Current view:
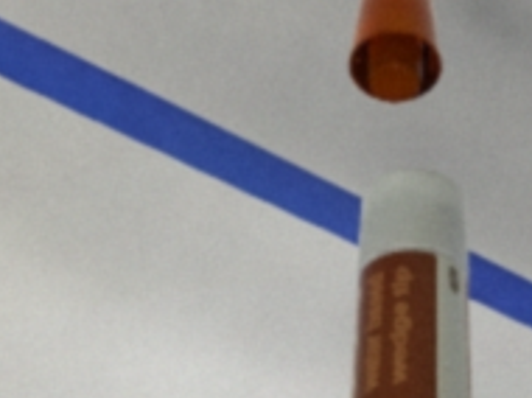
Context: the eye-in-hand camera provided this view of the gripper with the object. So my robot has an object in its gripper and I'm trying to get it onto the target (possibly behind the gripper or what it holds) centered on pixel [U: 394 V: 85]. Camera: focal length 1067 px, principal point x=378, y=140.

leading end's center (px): x=414, y=204
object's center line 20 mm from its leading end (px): x=412, y=299
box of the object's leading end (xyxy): [362, 167, 466, 238]
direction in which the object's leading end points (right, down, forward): [0.04, -0.69, 0.72]
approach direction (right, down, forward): [0.02, -0.69, 0.72]
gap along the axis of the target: 33 mm
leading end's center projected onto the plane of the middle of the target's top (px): x=414, y=76
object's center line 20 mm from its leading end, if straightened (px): x=413, y=299
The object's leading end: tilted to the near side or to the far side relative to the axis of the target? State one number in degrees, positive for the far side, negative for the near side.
0
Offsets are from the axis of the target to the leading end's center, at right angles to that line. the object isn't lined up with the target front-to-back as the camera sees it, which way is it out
forward, toward the camera
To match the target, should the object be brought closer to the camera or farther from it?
Farther
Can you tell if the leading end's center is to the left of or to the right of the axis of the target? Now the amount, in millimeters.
4 mm right
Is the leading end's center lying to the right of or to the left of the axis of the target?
right
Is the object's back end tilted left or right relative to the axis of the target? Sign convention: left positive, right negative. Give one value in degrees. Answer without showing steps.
+1
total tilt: 1°
